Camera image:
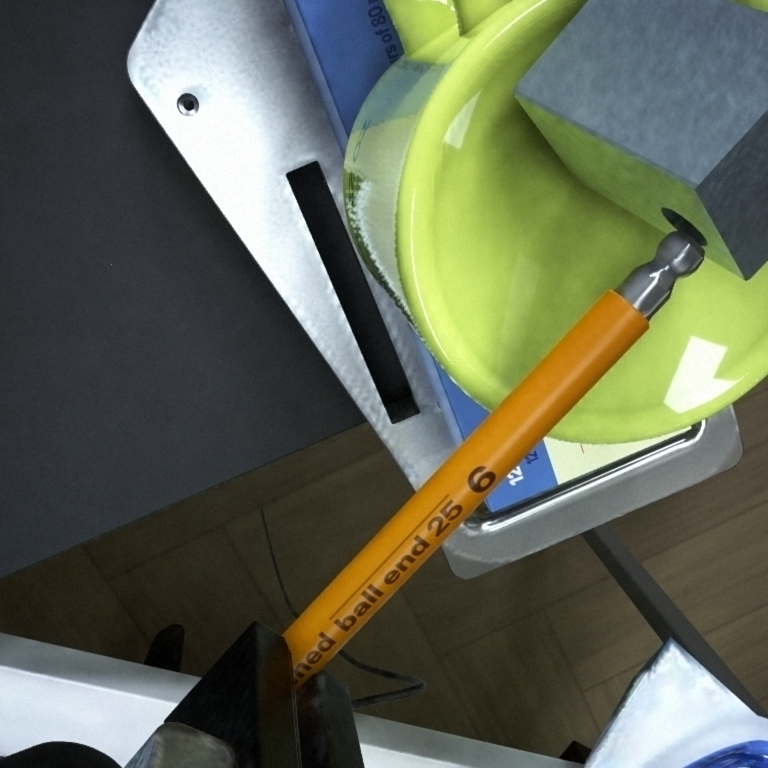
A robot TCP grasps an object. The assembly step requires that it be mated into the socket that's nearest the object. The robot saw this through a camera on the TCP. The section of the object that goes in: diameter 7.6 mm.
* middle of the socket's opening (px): (684, 226)
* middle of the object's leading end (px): (691, 241)
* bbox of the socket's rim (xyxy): [661, 207, 707, 246]
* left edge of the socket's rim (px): (661, 208)
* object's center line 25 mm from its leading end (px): (559, 379)
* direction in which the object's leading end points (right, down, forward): [0.67, -0.73, -0.15]
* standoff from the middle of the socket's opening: 2 mm
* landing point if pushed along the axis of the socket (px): (705, 227)
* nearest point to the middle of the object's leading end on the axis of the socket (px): (671, 240)
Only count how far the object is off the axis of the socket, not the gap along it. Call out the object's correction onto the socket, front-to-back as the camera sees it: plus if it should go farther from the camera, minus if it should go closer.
+7 mm
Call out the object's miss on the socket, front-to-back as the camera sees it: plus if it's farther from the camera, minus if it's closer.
-7 mm
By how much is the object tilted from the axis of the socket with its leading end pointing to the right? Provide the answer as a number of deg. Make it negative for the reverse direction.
+0.9
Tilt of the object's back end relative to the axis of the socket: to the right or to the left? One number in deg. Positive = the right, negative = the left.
-0.9
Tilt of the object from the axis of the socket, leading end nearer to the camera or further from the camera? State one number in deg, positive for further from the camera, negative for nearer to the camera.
-0.4
